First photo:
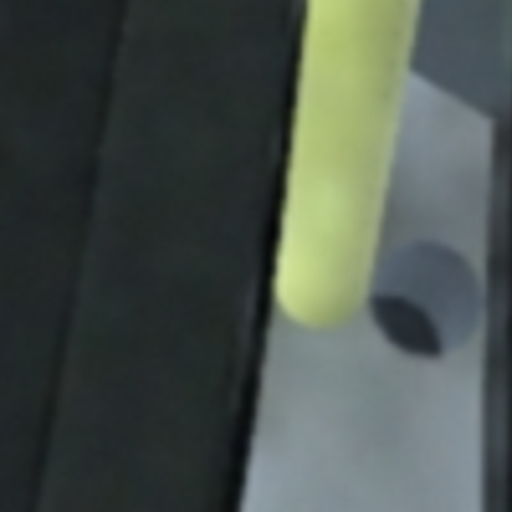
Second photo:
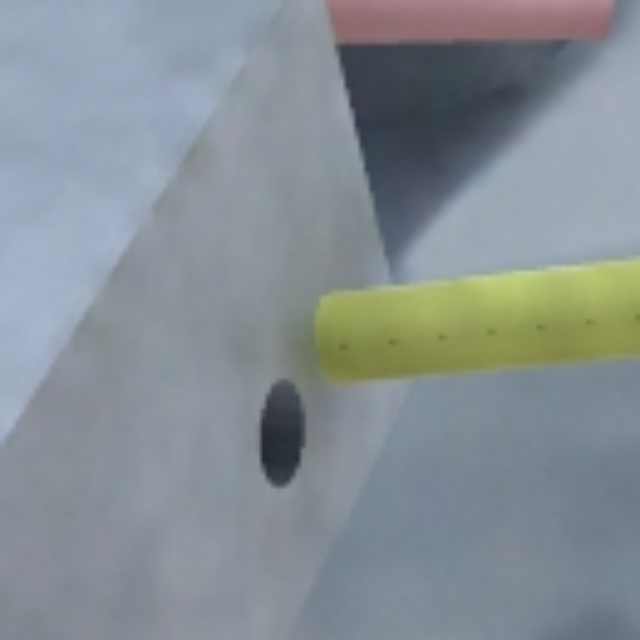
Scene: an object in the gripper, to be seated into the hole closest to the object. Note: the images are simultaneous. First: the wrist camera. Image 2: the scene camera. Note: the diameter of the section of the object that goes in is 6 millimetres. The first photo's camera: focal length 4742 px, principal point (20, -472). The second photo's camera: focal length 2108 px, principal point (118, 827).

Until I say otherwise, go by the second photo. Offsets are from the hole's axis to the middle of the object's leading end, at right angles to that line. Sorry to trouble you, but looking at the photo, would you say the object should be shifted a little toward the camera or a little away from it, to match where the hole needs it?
toward
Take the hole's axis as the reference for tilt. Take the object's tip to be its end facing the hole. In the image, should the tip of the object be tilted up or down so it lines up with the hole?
up
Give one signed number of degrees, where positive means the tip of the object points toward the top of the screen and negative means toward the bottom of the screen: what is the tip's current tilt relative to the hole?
-6
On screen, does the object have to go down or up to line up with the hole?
Down
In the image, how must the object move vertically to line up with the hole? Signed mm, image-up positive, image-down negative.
-6 mm
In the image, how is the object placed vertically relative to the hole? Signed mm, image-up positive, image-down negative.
+6 mm
